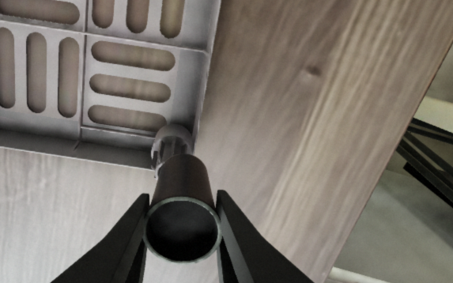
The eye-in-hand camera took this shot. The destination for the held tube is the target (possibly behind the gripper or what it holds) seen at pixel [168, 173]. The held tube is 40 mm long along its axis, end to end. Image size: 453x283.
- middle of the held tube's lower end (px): (183, 173)
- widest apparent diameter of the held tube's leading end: 47 px
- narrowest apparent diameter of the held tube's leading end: 42 px
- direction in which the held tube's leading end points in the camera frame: [0.03, -0.27, 0.96]
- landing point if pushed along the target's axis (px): (184, 169)

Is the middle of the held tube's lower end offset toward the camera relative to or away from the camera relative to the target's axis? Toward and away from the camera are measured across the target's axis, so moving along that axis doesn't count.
toward

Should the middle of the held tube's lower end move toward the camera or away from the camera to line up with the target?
away
